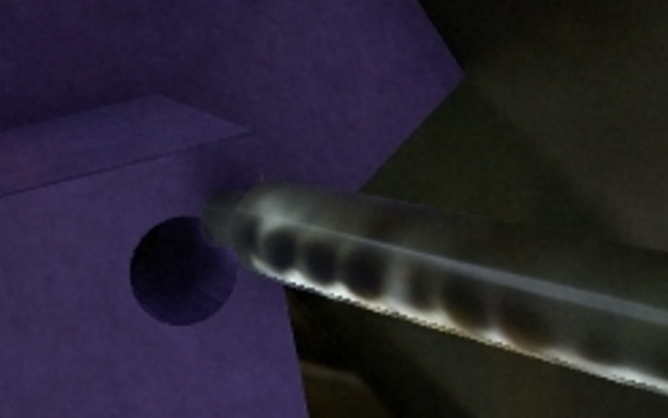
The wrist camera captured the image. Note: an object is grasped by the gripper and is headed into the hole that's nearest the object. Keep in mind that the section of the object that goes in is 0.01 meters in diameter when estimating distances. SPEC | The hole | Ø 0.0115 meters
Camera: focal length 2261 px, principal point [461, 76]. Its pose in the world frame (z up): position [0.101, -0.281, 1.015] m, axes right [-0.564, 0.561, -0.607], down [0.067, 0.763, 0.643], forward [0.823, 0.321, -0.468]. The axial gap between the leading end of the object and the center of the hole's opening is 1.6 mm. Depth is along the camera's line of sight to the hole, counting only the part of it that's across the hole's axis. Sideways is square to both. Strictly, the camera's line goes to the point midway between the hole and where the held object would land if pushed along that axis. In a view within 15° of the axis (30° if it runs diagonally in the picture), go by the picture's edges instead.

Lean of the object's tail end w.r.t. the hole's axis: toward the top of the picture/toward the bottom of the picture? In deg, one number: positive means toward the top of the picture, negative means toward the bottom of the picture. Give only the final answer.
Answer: +5

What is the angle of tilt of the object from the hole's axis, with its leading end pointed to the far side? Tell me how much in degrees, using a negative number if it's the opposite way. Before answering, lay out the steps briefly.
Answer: If it were straight, the object would be seen about 20° from end-on
It's seen about 23° from end-on
Its tail end leans 23 - 20 = 3° to the far side, so its leading end points to the near side
Answer: -3

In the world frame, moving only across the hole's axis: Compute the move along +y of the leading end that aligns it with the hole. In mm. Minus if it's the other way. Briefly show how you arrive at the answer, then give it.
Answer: Move toward the bottom of the picture ≈ 7.0 mm, along [0.24, 0.34, 0.91]
Move to the far side ≈ -0.6 mm, along [-0.09, 0.94, -0.33]
y: 7.0 × 0.34 + -0.6 × 0.94 = 1.8 mm
Answer: +1.8

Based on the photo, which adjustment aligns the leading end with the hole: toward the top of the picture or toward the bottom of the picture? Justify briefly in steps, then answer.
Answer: Leading end at [227, 217], hole at [184, 270]
Gap along the axis ≈ 1.6 mm
Pushed straight in, it lands at [223, 215]
Its miss has a component of 67.9 px toward the top of the picture
Scale that way ≈ 9.7 px/mm
Offset = 67.9 / 9.7 = 7.0 mm
Answer: down

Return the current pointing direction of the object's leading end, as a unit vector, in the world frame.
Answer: [0.99, -0.01, -0.15]

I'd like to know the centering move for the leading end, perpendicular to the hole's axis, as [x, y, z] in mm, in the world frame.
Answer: [1.7, 1.8, 6.6]

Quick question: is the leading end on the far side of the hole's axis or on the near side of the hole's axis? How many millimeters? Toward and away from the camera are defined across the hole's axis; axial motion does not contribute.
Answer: far side, 0.6 mm

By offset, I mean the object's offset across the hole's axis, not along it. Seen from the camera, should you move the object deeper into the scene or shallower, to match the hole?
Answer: Shallower

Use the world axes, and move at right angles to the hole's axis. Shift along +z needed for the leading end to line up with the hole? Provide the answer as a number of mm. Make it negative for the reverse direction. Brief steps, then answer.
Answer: Move toward the bottom of the picture ≈ 7.0 mm, along [0.24, 0.34, 0.91]
Move to the far side ≈ -0.6 mm, along [-0.09, 0.94, -0.33]
z: 7.0 × 0.91 + -0.6 × -0.33 = 6.6 mm
Answer: +6.6
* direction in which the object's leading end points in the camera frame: [-0.47, -0.04, 0.88]
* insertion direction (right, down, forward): [-0.39, -0.10, 0.91]
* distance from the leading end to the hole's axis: 7.0 mm
